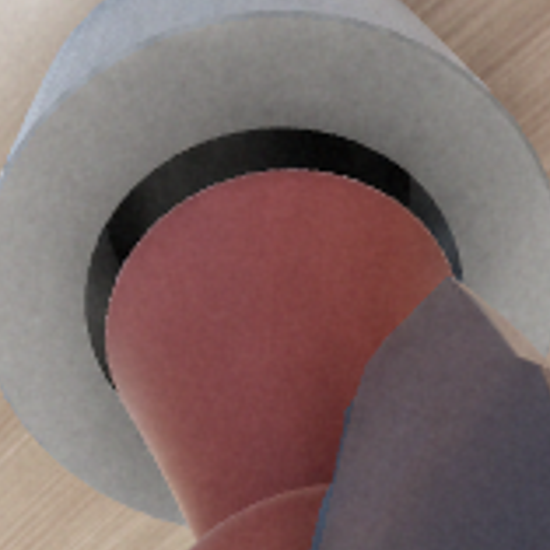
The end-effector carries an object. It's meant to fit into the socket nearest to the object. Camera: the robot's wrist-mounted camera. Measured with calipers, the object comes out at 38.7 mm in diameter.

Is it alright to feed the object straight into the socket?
Yes. It's lined up and straight, so push it straight in.
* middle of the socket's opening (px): [276, 308]
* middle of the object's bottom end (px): [283, 327]
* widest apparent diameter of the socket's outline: 379 px
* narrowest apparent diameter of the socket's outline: 331 px
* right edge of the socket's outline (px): [463, 279]
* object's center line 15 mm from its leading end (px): [299, 401]
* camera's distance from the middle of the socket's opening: 11.8 cm
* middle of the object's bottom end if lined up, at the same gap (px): [279, 325]
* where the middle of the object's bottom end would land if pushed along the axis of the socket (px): [280, 309]
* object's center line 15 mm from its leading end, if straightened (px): [296, 400]
